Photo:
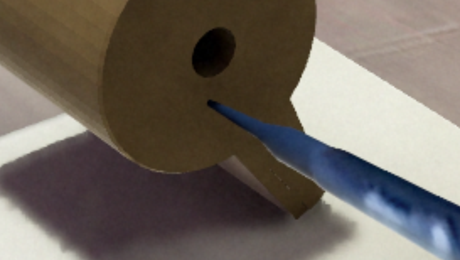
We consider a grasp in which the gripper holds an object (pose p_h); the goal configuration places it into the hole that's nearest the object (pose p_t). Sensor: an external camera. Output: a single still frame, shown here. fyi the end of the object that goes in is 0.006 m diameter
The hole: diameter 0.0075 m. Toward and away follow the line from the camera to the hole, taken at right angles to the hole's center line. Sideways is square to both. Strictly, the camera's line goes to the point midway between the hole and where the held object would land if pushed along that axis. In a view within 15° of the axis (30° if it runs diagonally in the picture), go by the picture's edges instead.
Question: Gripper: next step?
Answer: Swing the object's rear end 4 deg toward the bottom of the picture and 4 deg away from the viewer, pivoting on its leading end. Move the object 6.2 mm toward the top of the picture and 2.8 mm toward the viewer. Then slide it straight in.
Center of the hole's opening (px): [213, 52]
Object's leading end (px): [209, 102]
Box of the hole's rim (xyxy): [191, 27, 235, 77]
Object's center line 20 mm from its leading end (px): [301, 152]
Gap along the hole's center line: 1.9 mm
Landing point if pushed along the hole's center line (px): [201, 97]
